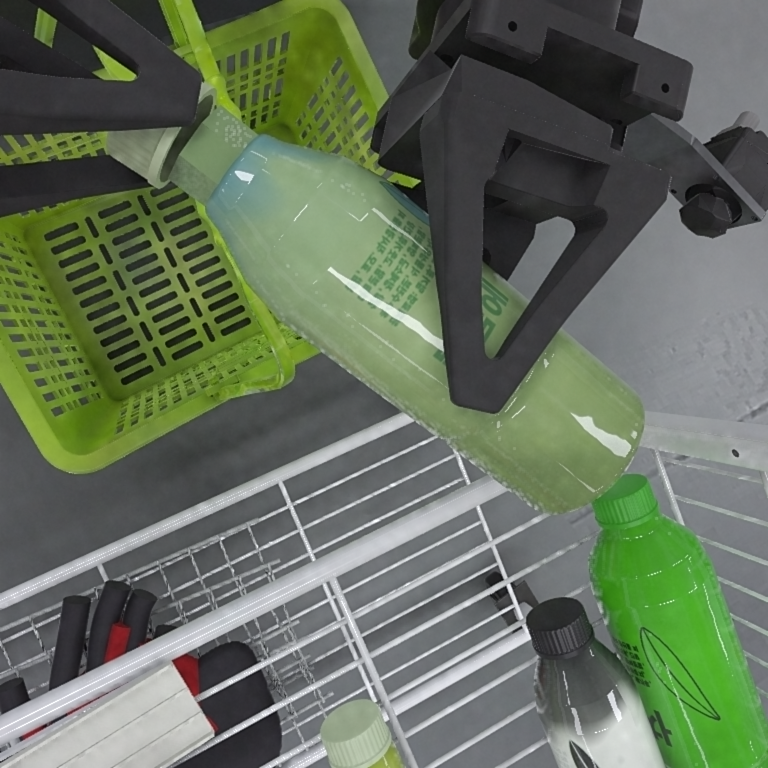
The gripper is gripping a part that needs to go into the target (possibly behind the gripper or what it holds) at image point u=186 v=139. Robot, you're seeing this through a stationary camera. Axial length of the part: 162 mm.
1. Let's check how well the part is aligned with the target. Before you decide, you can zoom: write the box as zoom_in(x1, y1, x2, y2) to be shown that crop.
zoom_in(100, 70, 470, 440)
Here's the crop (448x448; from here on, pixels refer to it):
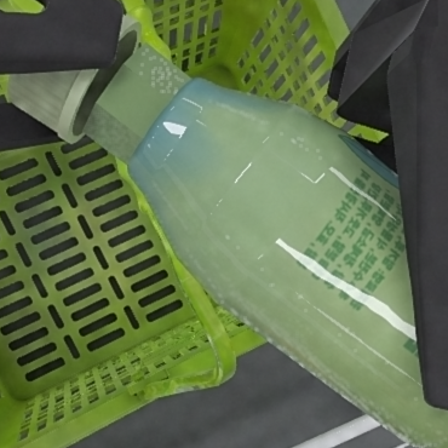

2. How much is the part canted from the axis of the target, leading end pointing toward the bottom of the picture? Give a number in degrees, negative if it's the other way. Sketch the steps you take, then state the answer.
Leading end at [116, 88]
50 mm back along its center line: [285, 222]
If it were straight, that would be at [295, 208]
The difference has a component of 17.2 px toward the bottom of the picture
At about 4.04 px/mm, that's 17.2 / 4.04 = 4.3 mm
Its tail end leans asin(4.3 / 50) = 5° that way, so its leading end points toward the top of the picture
=> -5

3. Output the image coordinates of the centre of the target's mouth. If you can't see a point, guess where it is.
[104, 83]

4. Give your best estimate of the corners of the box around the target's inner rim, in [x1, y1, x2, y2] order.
[71, 29, 136, 135]

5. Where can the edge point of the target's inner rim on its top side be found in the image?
[135, 29]

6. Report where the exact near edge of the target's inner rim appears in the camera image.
[94, 76]

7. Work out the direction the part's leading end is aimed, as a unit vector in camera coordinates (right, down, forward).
[-0.77, -0.58, -0.26]

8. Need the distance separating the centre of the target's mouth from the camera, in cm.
21.0 cm

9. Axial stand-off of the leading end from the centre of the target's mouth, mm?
2.8 mm

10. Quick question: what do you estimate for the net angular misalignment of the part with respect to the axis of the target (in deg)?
5
